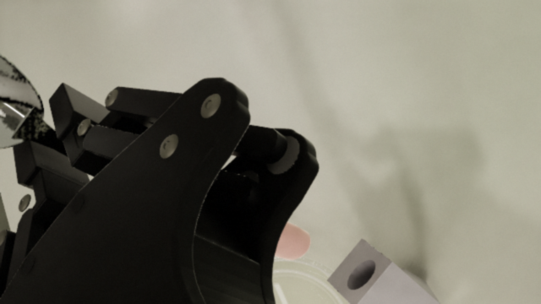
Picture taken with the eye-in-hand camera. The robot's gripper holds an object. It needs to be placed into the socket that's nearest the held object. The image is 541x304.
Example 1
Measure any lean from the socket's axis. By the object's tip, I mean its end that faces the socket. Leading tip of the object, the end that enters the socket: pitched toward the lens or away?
Away

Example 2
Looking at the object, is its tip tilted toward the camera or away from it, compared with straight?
away
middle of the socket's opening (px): [361, 274]
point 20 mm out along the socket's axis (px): [334, 252]
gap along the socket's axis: 35 mm
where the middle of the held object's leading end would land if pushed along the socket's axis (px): [354, 288]
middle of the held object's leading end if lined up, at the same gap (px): [311, 233]
